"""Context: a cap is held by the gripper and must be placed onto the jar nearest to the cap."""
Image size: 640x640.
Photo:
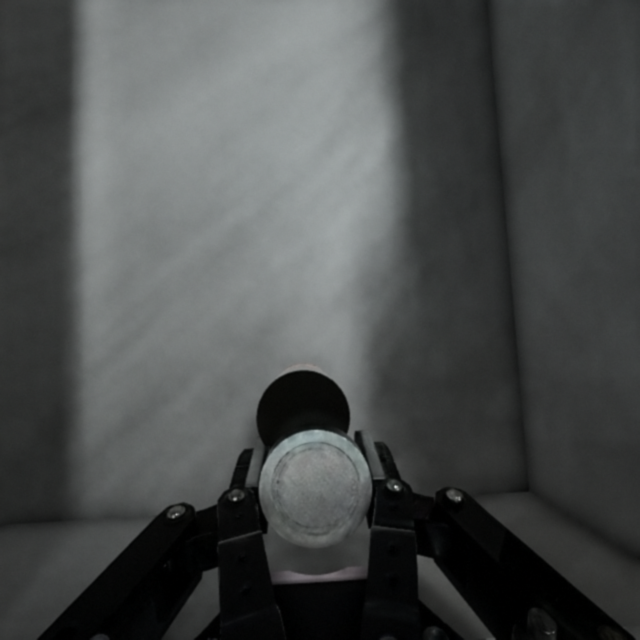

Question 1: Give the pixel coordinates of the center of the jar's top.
(303, 417)

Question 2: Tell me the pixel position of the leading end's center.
(315, 476)

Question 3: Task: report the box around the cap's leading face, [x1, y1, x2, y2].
[262, 423, 366, 531]

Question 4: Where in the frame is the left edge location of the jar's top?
(255, 417)

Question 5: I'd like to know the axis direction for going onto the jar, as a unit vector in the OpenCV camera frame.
[-0.05, 0.08, 1.00]

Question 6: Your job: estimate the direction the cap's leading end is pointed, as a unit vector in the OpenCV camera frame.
[-0.03, 0.09, 1.00]

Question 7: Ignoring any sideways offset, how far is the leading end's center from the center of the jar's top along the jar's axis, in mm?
Unclear from nearly end-on: probably 0 to 17 mm. A side view would settle it.

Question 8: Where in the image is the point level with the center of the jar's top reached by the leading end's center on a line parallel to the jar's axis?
(314, 465)

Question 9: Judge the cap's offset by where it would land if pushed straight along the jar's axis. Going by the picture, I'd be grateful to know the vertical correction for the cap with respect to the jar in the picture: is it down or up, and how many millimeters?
Up, 20 mm

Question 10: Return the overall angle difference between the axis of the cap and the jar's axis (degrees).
1°
